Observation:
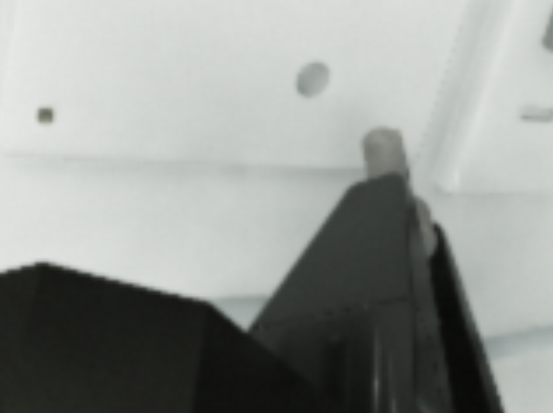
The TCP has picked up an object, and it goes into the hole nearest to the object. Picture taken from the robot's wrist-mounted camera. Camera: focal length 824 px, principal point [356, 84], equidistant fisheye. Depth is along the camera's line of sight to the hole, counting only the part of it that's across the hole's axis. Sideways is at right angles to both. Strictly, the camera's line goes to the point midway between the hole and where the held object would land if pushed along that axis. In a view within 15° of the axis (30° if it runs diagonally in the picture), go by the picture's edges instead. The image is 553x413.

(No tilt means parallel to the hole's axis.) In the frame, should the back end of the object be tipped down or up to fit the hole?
up
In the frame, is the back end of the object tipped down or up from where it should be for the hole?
down
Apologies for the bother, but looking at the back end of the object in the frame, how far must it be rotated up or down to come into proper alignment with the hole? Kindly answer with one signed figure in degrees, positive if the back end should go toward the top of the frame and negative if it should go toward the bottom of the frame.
+27°
